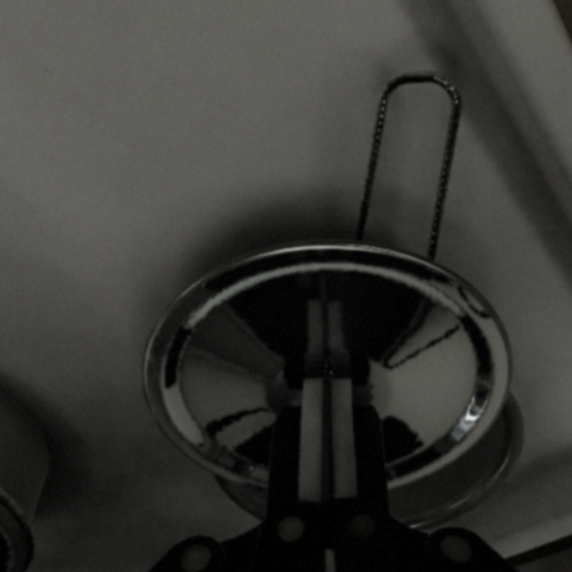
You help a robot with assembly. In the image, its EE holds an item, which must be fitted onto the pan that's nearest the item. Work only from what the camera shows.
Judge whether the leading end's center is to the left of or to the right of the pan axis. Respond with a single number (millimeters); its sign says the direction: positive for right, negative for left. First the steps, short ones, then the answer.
Leading end at (329, 386), pan at (367, 457)
Gap along the axis ≈ 1.9 mm
Pushed straight on, it lands at (329, 381)
Its miss has a component of 33.1 px left
Scale that way ≈ 3.38 px/mm
Offset = 33.1 / 3.38 = 9.8 mm
So: -9.8
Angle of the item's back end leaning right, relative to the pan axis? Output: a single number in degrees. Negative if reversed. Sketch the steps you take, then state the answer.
Leading end at (329, 386)
10 mm back along its center line: (330, 414)
If it were straight, that would be at (330, 414)
The difference has a component of 0.1 px left
At about 3.81 px/mm, that's 0.1 / 3.81 = 0.0 mm
Its back end leans asin(0.0 / 10) = 0° that way
So: 0
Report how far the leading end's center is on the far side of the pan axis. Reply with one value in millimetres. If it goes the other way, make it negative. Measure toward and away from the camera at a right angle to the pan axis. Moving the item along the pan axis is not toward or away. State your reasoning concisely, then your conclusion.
Leading end at (329, 386), pan at (367, 457)
Gap along the axis ≈ 1.9 mm
Pushed straight on, it lands at (329, 381)
Its miss has a component of 77.9 px to the near side
Scale that way ≈ 2.21 px/mm
Offset = 77.9 / 2.21 = 35.2 mm
So: -35.2
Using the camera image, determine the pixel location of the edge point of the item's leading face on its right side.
(508, 375)
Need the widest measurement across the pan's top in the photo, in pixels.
317
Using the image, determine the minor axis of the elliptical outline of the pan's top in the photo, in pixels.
198
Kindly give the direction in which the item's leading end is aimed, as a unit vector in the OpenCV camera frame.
[-0.05, -0.64, 0.77]
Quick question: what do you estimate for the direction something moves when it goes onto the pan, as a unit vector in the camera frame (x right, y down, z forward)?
[-0.05, -0.63, 0.78]
